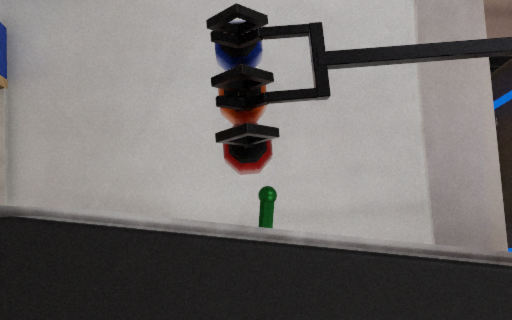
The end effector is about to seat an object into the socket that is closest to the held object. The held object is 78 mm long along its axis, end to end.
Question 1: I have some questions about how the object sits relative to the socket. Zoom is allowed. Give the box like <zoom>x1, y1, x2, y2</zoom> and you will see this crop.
<zoom>150, 10, 390, 250</zoom>
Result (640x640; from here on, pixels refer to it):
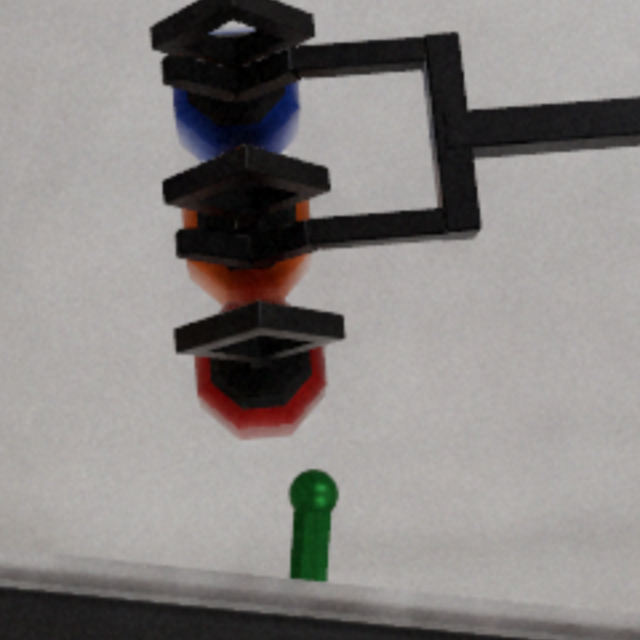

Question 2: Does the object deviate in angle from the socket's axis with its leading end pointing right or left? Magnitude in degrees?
9 degrees right

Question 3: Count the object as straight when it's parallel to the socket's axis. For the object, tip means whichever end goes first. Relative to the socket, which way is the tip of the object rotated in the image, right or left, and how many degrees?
Right, 9 degrees

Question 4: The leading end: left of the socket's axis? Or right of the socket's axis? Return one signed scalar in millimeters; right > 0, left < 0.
5

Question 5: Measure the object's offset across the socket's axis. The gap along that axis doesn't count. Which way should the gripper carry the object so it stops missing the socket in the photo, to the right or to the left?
It should carry it to the left.

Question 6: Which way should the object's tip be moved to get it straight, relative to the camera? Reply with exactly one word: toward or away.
away

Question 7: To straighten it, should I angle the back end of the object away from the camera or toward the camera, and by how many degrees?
Toward the camera, 10 degrees

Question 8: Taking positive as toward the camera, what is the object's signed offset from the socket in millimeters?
+2 mm

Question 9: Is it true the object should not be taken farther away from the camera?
No

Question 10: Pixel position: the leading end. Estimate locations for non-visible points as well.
[315, 469]

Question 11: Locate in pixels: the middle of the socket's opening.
[247, 197]

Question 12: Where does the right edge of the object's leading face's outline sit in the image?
[337, 470]

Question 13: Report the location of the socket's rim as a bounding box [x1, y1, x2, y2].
[194, 180, 300, 213]

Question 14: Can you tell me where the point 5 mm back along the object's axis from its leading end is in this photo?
[312, 515]

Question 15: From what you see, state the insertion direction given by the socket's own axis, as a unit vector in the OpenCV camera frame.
[-0.09, -0.98, 0.17]

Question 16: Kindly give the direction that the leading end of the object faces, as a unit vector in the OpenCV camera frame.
[0.07, -1.00, 0.00]

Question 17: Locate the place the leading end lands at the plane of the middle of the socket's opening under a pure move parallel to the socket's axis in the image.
[288, 187]

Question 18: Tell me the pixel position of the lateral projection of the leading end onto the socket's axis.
[272, 475]
